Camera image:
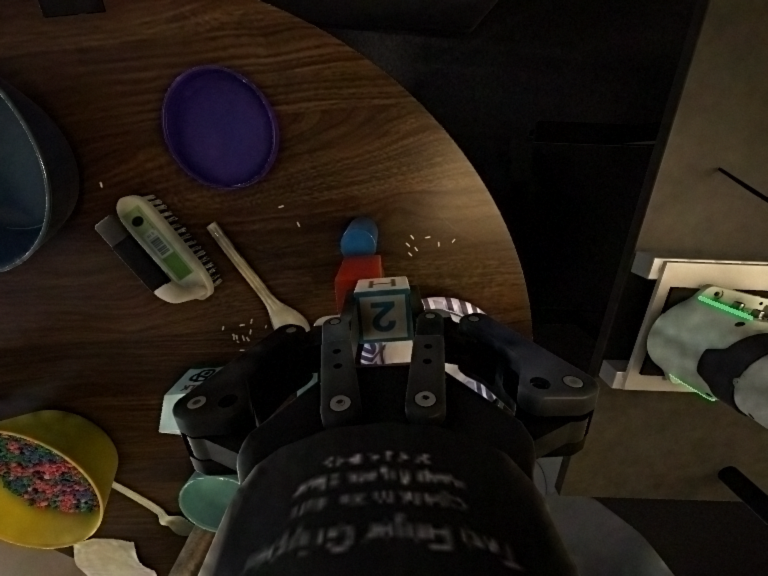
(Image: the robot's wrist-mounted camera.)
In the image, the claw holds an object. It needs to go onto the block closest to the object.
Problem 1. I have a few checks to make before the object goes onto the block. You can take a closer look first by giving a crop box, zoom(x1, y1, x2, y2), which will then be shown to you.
zoom(290, 200, 480, 390)
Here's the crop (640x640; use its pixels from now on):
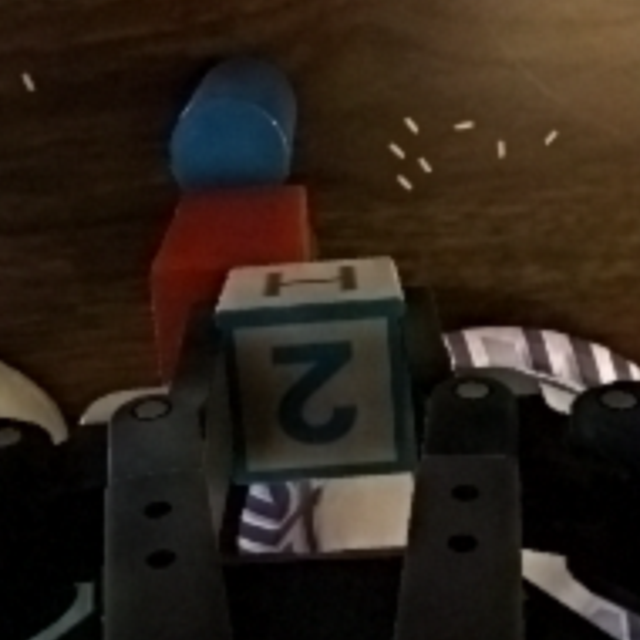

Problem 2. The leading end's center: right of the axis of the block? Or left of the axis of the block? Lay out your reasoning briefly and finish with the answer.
Leading end at (317, 339), block at (230, 337)
Gap along the axis ≈ 9.1 mm
Pushed straight on, it lands at (317, 321)
Its miss has a component of 84.6 px right
Scale that way ≈ 5.1 px/mm
Offset = 84.6 / 5.1 = 16.6 mm
Answer: right

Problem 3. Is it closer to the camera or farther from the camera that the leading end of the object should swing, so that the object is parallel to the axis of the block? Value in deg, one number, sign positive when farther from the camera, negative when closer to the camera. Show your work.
If it were straight, the object would be seen about 23° from end-on
It's seen about 17° from end-on
Its rear end leans 23 - 17 = 6° closer to the camera, so its leading end points farther from the camera
Answer: -6

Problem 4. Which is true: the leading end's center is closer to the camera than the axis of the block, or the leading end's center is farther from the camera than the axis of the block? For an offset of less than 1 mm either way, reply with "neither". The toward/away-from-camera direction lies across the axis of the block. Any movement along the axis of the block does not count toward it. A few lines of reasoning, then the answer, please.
Leading end at (317, 339), block at (230, 337)
Gap along the axis ≈ 9.1 mm
Pushed straight on, it lands at (317, 321)
Its miss has a component of 25.0 px closer to the camera
Scale that way ≈ 4.72 px/mm
Offset = 25.0 / 4.72 = 5.3 mm
Answer: closer
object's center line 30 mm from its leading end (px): (316, 393)
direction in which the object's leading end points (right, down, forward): [0.00, -0.26, 0.97]
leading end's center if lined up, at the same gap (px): (227, 356)
